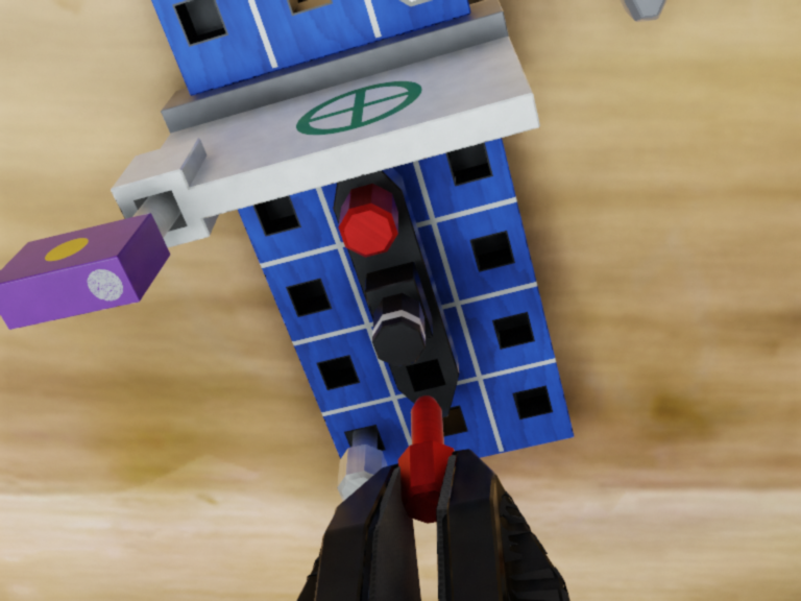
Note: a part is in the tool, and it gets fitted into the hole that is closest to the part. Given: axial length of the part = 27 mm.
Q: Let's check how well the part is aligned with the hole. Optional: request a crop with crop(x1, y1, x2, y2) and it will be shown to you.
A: crop(310, 240, 590, 520)
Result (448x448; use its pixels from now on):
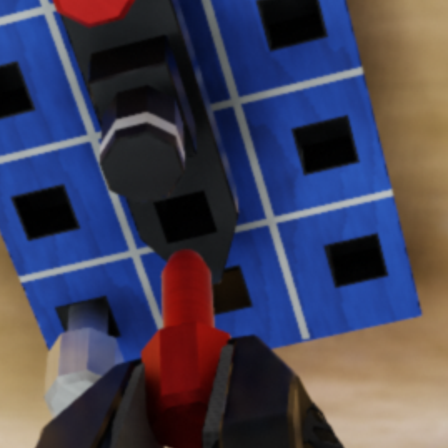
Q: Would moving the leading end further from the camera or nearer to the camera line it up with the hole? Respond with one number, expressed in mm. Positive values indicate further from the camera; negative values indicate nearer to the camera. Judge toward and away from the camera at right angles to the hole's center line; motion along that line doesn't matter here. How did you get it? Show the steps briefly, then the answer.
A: Leading end at [185, 259], hole at [185, 217]
Gap along the axis ≈ 21.2 mm
Pushed straight in, it lands at [182, 170]
Its miss has a component of 46.5 px nearer to the camera
Scale that way ≈ 5.82 px/mm
Offset = 46.5 / 5.82 = 8.0 mm
Answer: +8.0
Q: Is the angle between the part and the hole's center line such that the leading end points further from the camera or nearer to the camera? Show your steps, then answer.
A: If it were straight, the part would be seen about 36° from end-on
It's seen about 46° from end-on
Its rear end leans 46 - 36 = 10° further from the camera, so its leading end points nearer to the camera
Answer: Nearer
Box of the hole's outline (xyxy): [152, 189, 217, 244]
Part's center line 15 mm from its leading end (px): [189, 348]
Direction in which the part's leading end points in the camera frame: [-0.01, -0.63, 0.78]
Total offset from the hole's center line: 8.0 mm
